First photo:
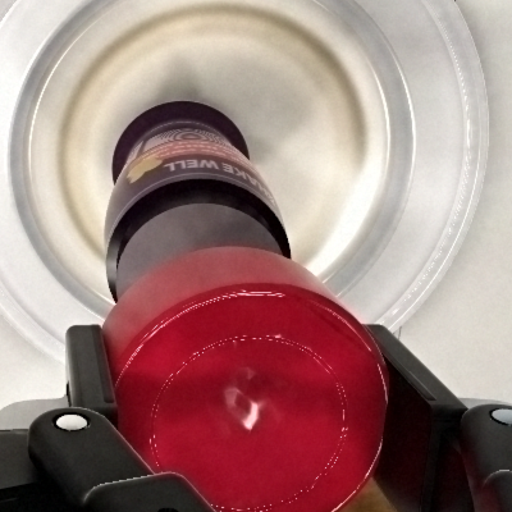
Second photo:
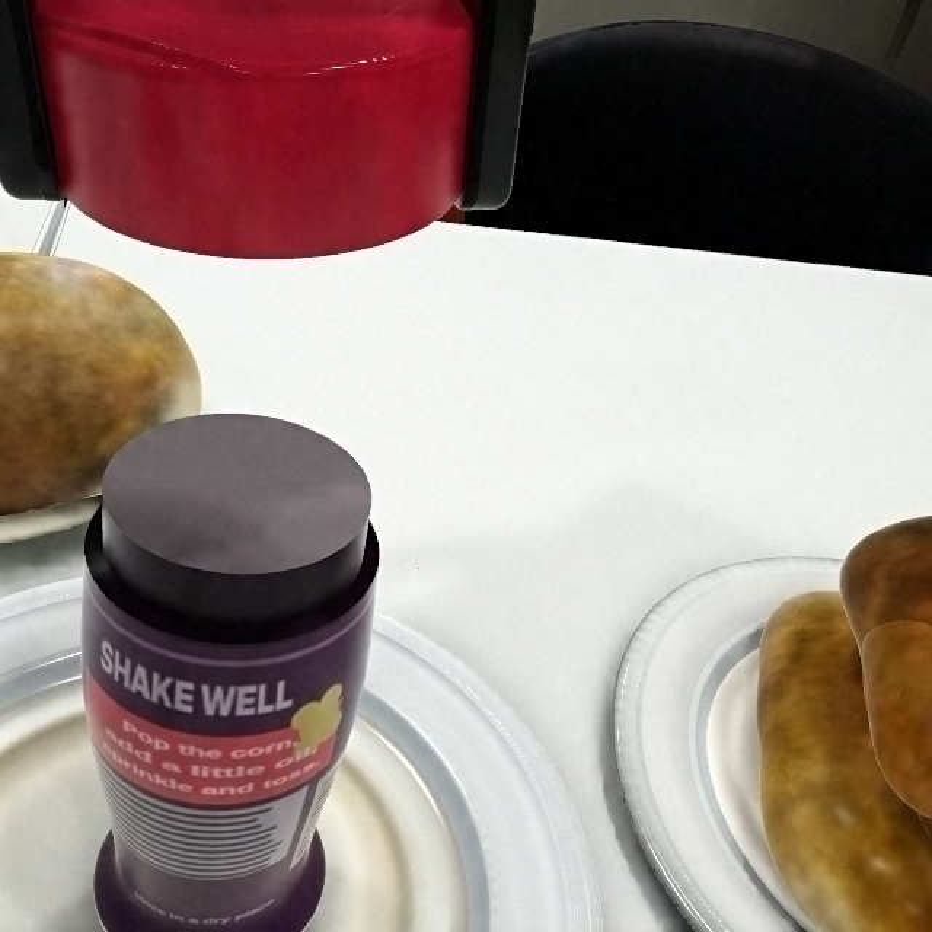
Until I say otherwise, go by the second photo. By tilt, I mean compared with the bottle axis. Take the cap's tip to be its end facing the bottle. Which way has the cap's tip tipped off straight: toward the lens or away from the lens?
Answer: Away from the lens, by 3°.
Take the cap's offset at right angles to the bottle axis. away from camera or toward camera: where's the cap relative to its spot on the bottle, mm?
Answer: toward camera, 5.6 mm
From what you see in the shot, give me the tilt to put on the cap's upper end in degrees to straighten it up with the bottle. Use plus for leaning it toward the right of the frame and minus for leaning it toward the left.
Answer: 6°
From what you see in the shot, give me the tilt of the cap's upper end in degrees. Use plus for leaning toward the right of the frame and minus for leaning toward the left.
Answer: -6°
